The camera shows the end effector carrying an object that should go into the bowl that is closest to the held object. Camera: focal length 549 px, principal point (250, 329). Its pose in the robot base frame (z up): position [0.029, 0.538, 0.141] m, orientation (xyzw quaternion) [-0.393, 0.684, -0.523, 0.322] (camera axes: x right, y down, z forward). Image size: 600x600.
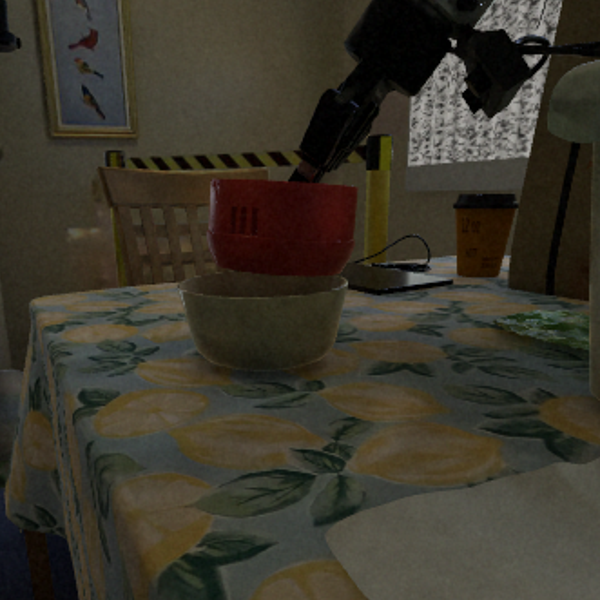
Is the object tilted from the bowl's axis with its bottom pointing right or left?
Left

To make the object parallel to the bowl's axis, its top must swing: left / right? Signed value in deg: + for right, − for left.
-5

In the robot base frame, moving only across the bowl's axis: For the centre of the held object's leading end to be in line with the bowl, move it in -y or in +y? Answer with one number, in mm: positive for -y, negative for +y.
-10.3

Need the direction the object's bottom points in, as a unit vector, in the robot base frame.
[0.03, 0.09, -1.00]

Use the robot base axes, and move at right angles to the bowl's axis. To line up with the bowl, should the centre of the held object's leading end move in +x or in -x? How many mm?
Unclear from this view: probably between 3.0 mm +x and 16.0 mm +x. I'd look again from closer, or from another side.

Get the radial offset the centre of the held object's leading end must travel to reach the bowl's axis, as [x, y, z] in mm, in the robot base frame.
[8.7, 10.3, 0.0]

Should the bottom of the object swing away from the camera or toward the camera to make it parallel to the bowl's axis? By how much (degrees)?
1° away

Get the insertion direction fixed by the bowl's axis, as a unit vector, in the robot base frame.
[0.00, 0.00, -1.00]

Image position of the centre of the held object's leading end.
(277, 267)

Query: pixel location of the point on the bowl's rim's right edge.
(345, 279)

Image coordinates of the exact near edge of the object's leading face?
(278, 276)

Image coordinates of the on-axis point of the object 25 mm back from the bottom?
(279, 238)

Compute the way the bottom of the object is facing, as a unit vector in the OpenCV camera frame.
[-0.06, 0.97, 0.23]

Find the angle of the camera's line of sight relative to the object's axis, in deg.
83

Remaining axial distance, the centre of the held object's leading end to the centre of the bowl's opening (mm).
12.2 mm

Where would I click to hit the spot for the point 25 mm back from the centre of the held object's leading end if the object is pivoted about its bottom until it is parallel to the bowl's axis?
(277, 237)
